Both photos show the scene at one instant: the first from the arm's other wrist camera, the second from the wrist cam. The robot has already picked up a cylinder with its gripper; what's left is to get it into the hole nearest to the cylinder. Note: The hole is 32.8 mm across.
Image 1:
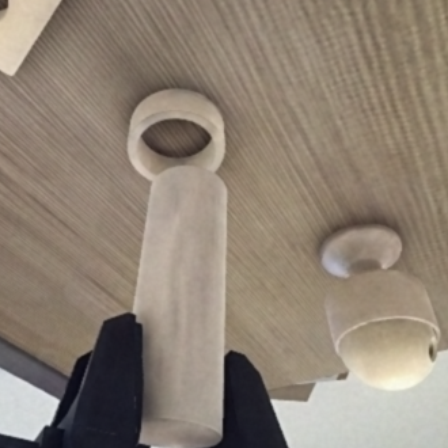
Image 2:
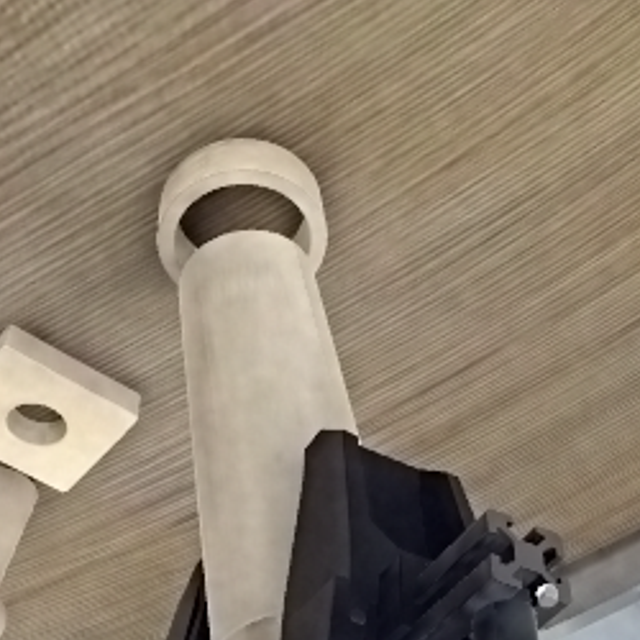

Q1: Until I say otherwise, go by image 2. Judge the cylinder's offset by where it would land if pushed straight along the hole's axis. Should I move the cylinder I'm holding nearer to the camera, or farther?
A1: I should move it farther.
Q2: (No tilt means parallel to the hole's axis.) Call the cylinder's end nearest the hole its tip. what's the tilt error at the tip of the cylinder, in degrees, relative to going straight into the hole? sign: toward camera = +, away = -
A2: +3°
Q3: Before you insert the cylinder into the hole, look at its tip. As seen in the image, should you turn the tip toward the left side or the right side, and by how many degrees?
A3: The right side, 5 degrees
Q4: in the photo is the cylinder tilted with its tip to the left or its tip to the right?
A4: left
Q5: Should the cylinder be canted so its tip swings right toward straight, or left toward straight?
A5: Right
